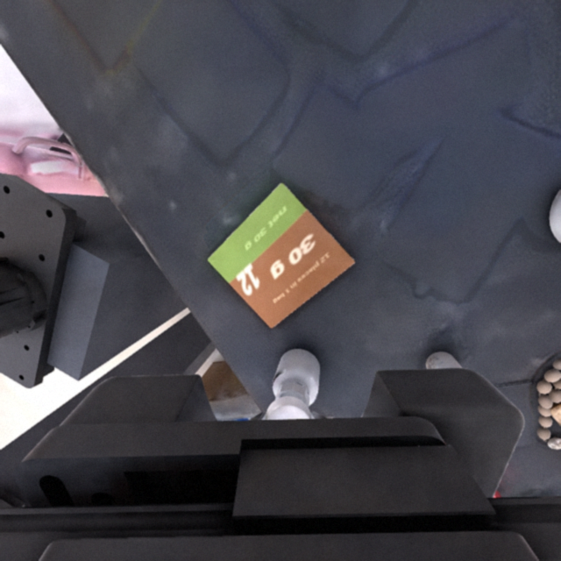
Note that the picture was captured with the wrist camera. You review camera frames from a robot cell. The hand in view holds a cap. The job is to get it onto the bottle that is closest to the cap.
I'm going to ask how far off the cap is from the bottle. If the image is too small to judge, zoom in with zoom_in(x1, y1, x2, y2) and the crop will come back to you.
zoom_in(230, 360, 330, 460)
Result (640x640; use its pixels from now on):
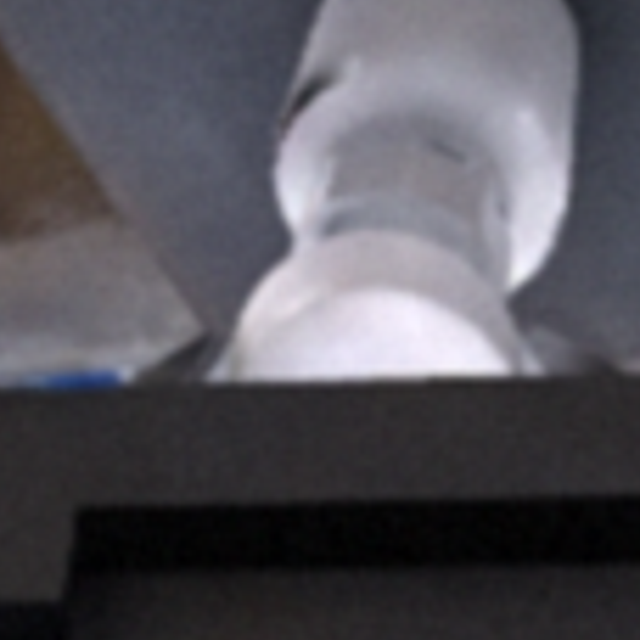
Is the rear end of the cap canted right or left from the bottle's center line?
right
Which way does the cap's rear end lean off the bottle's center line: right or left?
right
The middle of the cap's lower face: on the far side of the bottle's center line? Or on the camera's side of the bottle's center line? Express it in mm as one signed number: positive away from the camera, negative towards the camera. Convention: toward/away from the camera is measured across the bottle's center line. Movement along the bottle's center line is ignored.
0
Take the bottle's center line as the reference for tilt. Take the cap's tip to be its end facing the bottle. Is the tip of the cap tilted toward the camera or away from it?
away
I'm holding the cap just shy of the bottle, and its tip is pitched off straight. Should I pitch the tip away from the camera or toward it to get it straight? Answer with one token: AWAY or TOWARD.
TOWARD
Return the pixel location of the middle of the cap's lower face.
(376, 366)
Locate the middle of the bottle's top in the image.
(397, 280)
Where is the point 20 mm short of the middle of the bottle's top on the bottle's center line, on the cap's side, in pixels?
(365, 446)
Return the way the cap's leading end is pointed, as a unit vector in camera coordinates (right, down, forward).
[0.02, -0.04, 1.00]
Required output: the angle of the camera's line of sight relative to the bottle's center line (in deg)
42.2 deg
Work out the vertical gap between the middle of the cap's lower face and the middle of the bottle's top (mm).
12 mm
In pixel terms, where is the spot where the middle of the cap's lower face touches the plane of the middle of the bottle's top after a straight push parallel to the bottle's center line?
(393, 275)
